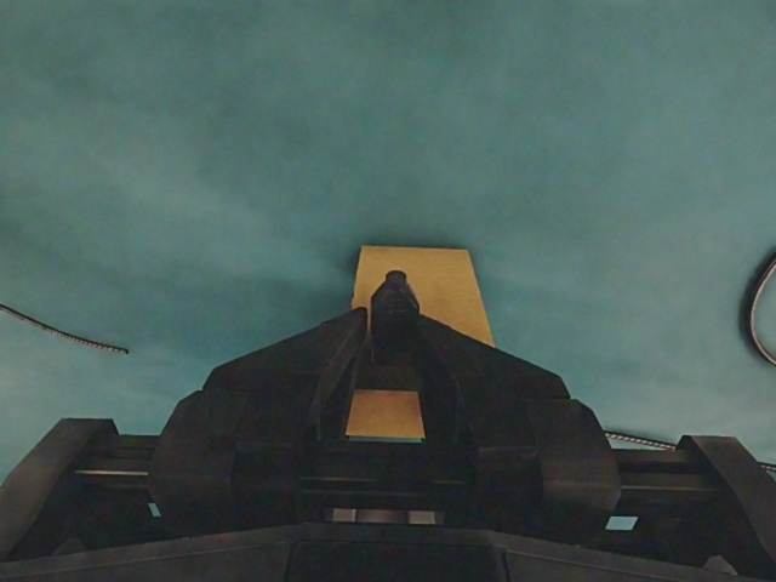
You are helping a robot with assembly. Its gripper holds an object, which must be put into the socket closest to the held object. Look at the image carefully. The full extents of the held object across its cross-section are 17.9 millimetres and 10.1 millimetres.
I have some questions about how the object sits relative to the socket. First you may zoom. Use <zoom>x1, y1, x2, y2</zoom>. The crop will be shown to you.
<zoom>290, 260, 470, 440</zoom>
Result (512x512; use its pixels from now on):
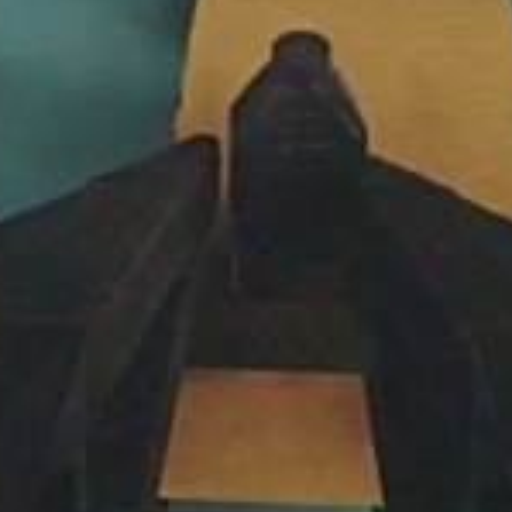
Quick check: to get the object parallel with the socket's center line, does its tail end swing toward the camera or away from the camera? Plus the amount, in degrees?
away, 2°
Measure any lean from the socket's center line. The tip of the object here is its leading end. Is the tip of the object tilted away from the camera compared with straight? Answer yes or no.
yes
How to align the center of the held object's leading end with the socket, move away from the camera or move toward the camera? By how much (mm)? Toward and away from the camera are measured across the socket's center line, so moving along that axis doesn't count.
0 mm
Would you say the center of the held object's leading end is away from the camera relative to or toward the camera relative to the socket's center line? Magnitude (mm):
0 mm
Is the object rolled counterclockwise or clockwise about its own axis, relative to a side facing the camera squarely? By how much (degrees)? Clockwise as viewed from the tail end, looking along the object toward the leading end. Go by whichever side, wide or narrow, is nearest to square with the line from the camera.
counterclockwise, 11°
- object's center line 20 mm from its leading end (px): [297, 138]
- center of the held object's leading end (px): [292, 244]
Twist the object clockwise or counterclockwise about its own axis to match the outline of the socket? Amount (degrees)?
clockwise, 10°
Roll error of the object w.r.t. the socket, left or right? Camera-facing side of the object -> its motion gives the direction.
right
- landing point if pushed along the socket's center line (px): [291, 262]
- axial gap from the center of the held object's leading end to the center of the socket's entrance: 4 mm
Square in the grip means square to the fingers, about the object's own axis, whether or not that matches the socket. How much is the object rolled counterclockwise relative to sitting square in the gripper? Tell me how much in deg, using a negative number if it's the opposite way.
10
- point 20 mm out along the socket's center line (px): [320, 158]
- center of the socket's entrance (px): [313, 265]
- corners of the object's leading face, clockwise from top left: [228, 226], [344, 215], [358, 263], [236, 275]
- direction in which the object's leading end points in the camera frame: [-0.03, 0.80, 0.60]
